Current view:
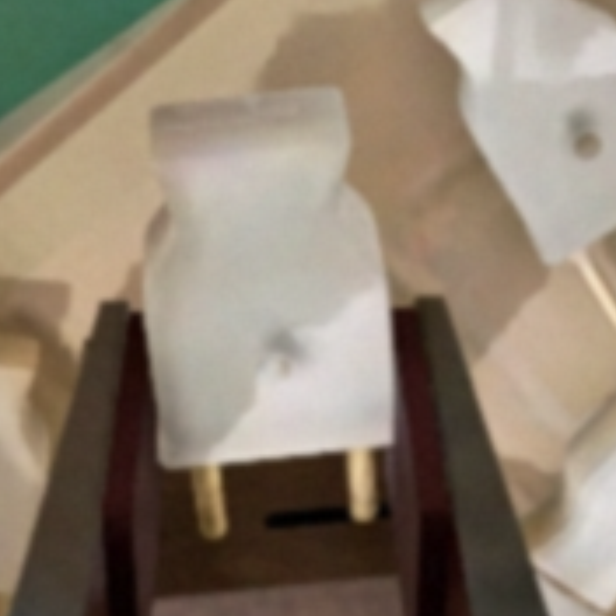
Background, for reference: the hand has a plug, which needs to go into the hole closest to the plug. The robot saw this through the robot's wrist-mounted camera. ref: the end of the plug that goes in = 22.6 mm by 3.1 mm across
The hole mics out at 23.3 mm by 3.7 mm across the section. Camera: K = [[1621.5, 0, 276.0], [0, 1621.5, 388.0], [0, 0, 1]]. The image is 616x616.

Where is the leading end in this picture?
[288, 522]
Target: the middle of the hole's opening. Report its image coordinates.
[351, 513]
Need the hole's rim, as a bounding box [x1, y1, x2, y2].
[262, 497, 442, 529]
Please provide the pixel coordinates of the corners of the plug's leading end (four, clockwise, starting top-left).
[201, 523], [374, 504], [377, 521], [202, 540]
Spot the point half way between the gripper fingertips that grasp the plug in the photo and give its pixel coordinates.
[273, 390]
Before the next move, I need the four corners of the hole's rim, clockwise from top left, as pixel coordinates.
[262, 514], [438, 497], [442, 512], [263, 529]
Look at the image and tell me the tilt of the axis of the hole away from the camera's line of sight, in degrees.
57°
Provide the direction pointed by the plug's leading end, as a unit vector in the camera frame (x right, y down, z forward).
[0.08, 0.74, 0.66]
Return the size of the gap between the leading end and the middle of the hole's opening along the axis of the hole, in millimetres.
1.7 mm
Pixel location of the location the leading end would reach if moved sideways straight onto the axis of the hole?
[350, 502]
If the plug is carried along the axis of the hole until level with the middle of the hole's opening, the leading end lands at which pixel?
[290, 533]
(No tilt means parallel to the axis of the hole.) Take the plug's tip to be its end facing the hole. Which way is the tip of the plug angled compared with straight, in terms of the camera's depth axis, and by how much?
Away from the camera, 14°
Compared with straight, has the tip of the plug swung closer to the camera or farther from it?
farther
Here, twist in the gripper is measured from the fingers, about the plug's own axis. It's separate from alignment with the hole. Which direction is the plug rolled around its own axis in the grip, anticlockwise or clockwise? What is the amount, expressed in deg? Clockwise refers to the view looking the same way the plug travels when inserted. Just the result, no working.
Anticlockwise, 3°
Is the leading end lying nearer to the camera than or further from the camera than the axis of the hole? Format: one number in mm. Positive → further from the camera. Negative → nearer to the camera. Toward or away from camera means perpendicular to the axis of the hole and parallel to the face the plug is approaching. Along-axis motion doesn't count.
-3.7
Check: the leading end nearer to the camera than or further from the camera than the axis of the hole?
Nearer
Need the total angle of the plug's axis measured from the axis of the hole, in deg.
14°
